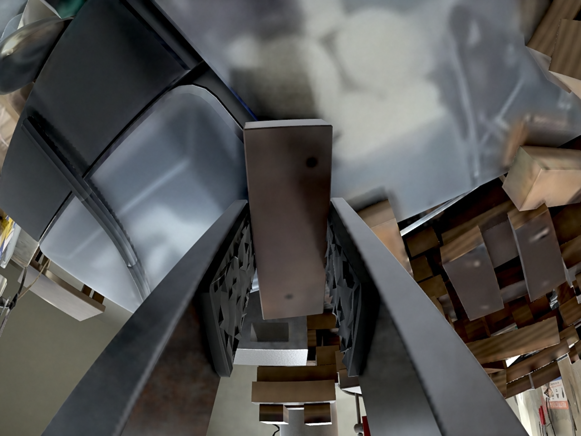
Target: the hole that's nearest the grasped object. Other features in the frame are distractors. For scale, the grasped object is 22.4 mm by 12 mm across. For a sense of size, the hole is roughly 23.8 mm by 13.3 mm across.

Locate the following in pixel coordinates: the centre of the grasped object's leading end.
(291, 306)

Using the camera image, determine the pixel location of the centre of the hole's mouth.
(269, 332)

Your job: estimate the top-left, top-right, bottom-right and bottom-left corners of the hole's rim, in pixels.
(251, 322), (288, 322), (288, 342), (250, 341)

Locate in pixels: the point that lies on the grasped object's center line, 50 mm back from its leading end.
(287, 181)

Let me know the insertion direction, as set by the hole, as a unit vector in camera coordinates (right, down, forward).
[0.02, 0.70, 0.71]

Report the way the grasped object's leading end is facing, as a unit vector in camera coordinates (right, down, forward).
[0.02, 0.88, 0.47]

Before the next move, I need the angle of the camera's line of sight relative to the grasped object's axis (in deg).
43.5°

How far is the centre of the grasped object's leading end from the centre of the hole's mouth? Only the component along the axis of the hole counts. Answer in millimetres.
68.7 mm

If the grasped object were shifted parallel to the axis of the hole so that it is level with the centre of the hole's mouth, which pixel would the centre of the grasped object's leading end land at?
(293, 355)

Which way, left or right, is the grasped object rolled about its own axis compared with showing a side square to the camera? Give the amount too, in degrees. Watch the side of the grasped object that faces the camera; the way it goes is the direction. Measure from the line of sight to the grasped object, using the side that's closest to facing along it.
right, 5.9°

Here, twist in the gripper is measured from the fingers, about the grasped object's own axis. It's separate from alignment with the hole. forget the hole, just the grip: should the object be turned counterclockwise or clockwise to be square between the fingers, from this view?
clockwise

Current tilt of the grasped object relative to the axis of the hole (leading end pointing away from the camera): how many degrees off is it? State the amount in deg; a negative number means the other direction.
-17.1

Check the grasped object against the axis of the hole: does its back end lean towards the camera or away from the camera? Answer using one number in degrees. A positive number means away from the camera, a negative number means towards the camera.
17.1

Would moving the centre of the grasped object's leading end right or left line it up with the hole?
left

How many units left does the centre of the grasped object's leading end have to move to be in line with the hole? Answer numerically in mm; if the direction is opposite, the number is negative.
12.1

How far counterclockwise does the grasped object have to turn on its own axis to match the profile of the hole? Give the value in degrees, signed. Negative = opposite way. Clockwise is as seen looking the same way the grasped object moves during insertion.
-7.1

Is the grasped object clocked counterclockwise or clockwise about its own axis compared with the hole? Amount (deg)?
counterclockwise, 7.1°

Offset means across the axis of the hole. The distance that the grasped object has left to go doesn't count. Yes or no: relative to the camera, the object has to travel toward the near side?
No
